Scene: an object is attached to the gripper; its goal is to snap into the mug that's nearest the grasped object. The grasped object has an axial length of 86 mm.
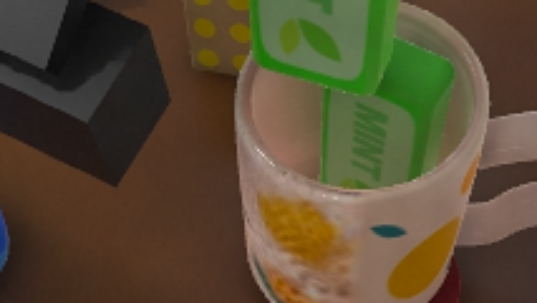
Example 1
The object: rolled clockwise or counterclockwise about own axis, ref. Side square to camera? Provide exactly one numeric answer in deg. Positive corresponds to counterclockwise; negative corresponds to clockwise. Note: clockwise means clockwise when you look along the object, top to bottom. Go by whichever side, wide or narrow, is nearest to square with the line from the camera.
-19

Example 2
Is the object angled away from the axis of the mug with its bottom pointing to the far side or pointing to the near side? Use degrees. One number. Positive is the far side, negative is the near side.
1

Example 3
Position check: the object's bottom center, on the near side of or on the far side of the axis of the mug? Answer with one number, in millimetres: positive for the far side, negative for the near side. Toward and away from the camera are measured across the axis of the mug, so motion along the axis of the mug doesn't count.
7.2

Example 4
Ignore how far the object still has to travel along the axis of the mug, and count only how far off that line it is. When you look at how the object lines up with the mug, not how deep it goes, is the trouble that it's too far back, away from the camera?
Yes
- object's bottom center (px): [322, 63]
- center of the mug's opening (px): [362, 92]
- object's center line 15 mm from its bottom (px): [323, 29]
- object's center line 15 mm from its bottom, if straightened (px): [323, 28]
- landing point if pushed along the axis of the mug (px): [321, 74]
